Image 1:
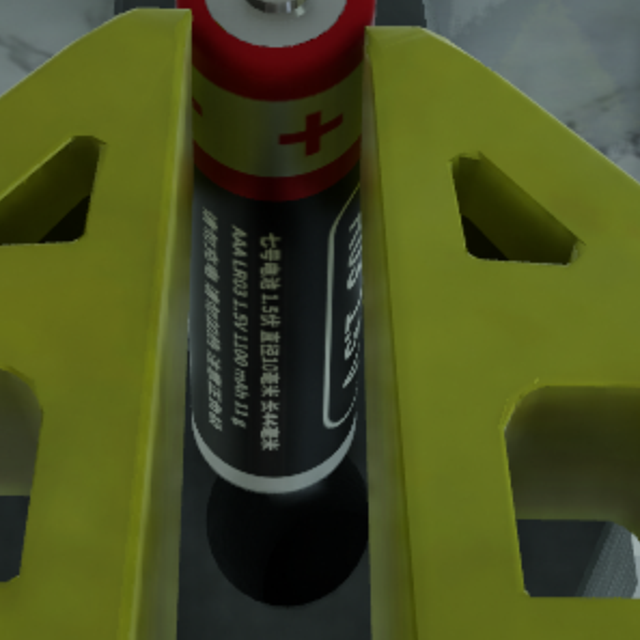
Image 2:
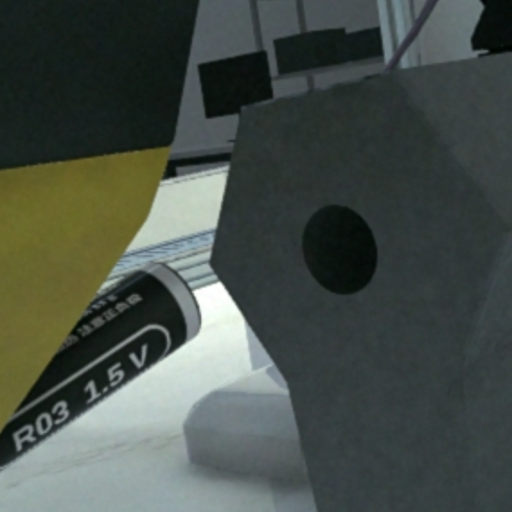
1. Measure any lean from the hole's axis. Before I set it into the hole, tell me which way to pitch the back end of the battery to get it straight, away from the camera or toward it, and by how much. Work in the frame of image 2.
Toward the camera by 12°

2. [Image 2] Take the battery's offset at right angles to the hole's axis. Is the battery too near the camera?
No

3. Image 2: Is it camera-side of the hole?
No.

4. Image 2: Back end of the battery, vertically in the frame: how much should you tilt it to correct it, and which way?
13°, up

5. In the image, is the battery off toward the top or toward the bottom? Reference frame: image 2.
Top

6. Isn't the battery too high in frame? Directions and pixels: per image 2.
Yes

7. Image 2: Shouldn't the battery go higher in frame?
No
